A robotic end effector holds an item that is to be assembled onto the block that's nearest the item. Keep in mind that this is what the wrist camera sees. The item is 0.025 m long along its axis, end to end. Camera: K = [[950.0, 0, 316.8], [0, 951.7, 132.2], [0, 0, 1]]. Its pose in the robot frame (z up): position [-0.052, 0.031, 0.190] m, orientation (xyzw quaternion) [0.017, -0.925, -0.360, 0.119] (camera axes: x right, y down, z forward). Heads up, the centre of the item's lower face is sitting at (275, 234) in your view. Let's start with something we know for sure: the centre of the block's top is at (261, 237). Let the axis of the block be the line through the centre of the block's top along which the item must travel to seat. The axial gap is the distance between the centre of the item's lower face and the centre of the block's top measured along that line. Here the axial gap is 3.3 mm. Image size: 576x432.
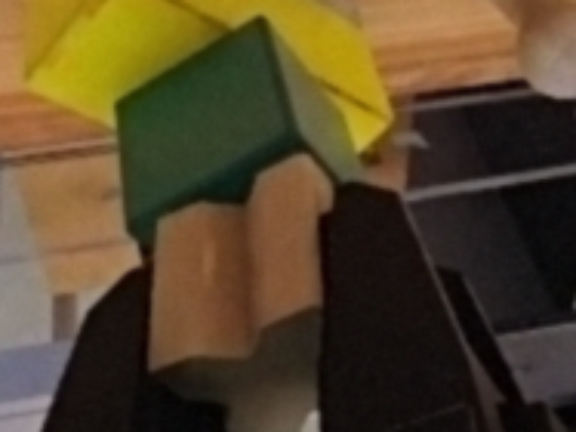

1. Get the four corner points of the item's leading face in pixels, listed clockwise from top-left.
(153, 219), (304, 149), (390, 247), (251, 306)
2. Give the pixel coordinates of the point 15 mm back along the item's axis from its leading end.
(279, 320)
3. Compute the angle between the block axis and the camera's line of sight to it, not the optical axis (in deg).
50
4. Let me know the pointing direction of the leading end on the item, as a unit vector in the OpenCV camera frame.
[-0.06, -0.69, 0.72]
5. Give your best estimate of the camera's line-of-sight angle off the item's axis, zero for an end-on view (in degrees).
50
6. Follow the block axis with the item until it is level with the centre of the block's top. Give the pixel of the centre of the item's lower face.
(271, 217)
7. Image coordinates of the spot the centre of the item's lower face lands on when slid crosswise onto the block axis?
(265, 254)
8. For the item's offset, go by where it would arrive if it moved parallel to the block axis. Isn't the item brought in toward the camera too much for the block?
Yes
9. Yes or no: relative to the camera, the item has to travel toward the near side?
No
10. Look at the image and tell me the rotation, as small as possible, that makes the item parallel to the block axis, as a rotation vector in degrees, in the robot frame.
[1, -8, 0]
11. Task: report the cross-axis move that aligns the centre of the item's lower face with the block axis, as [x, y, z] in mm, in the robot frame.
[1.1, 4.2, 0.0]
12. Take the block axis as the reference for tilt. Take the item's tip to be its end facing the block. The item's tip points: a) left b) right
b
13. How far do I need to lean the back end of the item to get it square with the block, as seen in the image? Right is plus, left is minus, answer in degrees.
8°
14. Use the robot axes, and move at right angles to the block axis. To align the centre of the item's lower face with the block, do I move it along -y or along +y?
+y
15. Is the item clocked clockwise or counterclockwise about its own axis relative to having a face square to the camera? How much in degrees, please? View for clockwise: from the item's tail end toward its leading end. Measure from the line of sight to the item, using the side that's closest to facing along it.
31 deg counterclockwise
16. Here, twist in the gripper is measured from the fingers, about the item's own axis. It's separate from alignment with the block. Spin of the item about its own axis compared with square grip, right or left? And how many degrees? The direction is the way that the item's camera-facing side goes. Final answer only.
0 deg
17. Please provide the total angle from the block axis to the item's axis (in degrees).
8
